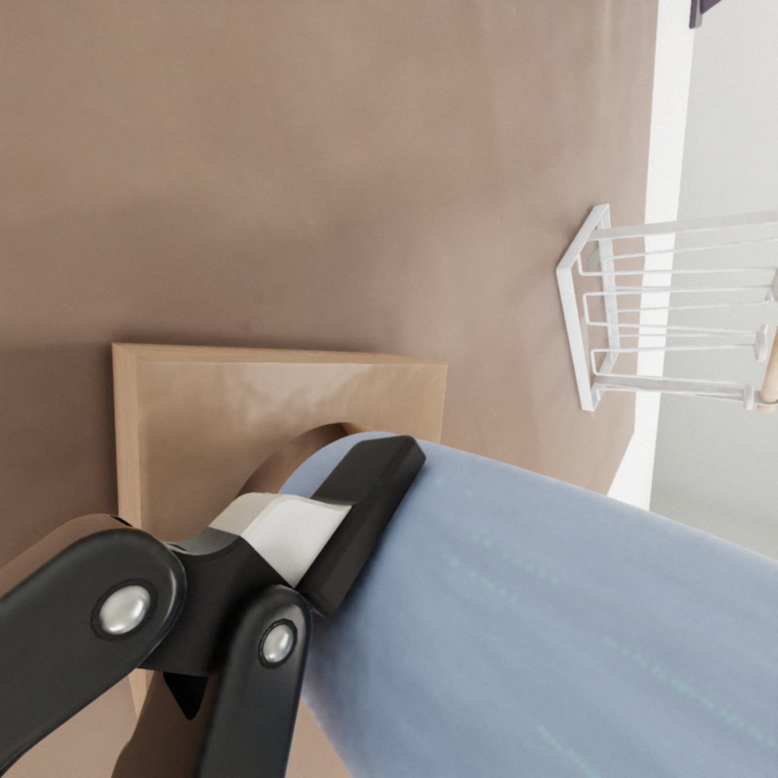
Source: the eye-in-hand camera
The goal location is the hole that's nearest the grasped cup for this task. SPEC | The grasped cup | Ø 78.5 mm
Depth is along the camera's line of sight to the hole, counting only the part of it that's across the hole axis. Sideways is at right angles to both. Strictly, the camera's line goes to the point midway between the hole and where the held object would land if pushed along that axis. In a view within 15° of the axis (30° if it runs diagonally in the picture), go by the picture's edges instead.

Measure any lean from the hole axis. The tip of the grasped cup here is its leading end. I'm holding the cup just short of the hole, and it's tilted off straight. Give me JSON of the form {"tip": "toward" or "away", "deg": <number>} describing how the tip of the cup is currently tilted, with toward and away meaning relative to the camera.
{"tip": "away", "deg": 15}
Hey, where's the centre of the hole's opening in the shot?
x=328, y=527
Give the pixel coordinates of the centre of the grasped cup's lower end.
x=369, y=543
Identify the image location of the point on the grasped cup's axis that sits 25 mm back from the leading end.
x=412, y=573
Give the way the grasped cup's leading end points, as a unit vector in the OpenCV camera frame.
[-0.55, 0.03, 0.83]
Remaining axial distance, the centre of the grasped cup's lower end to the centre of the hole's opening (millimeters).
21.0 mm
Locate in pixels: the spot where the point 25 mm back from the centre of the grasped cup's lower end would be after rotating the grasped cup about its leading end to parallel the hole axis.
x=423, y=583
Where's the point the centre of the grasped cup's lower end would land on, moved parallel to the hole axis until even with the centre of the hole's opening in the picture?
x=335, y=518
